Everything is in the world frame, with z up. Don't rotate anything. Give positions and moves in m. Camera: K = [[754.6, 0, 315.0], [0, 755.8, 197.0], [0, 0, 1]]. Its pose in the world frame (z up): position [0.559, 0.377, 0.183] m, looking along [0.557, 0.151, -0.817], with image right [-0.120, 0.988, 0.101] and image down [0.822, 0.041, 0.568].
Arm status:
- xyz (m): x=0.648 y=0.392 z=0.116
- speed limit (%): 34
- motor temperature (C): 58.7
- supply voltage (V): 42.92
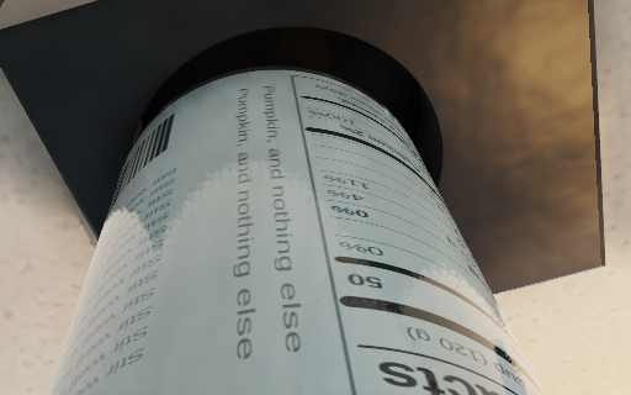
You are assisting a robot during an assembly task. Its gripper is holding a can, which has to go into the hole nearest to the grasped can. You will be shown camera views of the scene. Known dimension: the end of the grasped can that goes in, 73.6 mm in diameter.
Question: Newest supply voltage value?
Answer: 42.92 V
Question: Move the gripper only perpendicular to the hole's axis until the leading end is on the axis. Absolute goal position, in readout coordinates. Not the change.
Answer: x=0.640 y=0.395 z=0.116
